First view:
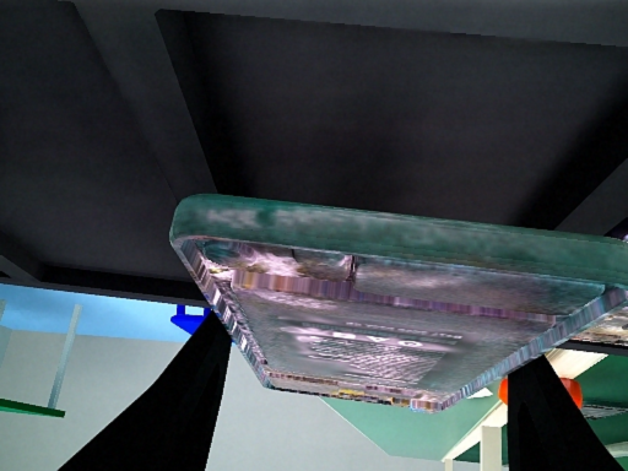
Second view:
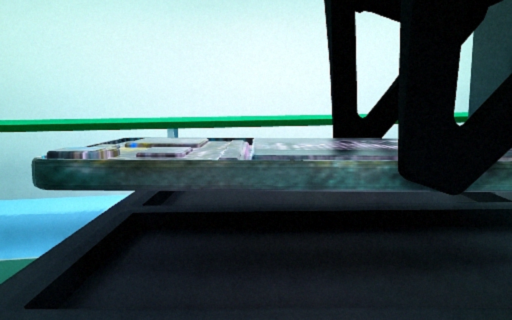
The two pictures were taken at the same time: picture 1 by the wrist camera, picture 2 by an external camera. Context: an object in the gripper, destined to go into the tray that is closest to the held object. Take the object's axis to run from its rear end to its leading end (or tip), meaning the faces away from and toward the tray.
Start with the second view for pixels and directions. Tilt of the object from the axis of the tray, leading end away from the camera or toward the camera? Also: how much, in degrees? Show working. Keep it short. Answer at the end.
If it were straight, the object would be seen about 80° from end-on
It's seen about 82° from end-on
Its rear end leans 82 - 80 = 2° away from the camera, so its leading end points toward the camera
Answer: toward, 2°

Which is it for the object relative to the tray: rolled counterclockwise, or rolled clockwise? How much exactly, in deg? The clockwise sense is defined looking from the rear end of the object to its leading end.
counterclockwise, 1°

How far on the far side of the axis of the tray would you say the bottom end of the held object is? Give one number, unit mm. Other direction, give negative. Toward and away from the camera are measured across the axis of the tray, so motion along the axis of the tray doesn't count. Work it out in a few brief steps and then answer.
The second view: leading end at [339, 168], tray at [354, 246]
The first view: leading end at [368, 337], tray at [375, 242]
Let g be the gap along the axis, d the offset away from the second view's camera, and s the offset to the right in the second view
s ≈ -5.4 mm
In the second view it looks 24.4 mm out along the axis: 0.94 g + 0.35 d + 0.01 s = 24.4
In the first view it looks 0.1 mm across the axis (right is positive): -0.96 d + 0.28 s = 0.1
Solving: g = 26.6 mm, d = -1.7 mm
Answer: -1.7

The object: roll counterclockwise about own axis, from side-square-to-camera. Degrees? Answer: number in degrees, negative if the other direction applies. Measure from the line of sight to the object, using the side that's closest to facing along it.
+12

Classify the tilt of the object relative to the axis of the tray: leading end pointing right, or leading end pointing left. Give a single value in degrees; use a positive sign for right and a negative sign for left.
-1
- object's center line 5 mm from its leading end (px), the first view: [366, 354]
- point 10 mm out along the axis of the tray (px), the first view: [372, 275]
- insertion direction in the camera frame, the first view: [0.11, -0.92, 0.38]
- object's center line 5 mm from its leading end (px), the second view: [340, 153]
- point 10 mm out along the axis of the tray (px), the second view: [355, 217]
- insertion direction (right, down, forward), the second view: [0.01, 0.99, 0.15]
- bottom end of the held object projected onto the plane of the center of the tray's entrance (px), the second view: [338, 246]
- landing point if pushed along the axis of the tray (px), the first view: [374, 249]

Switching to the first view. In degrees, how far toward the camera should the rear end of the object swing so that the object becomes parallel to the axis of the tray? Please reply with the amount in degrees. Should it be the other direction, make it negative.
-1

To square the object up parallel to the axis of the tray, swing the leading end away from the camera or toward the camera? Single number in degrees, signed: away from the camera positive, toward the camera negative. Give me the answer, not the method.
-1
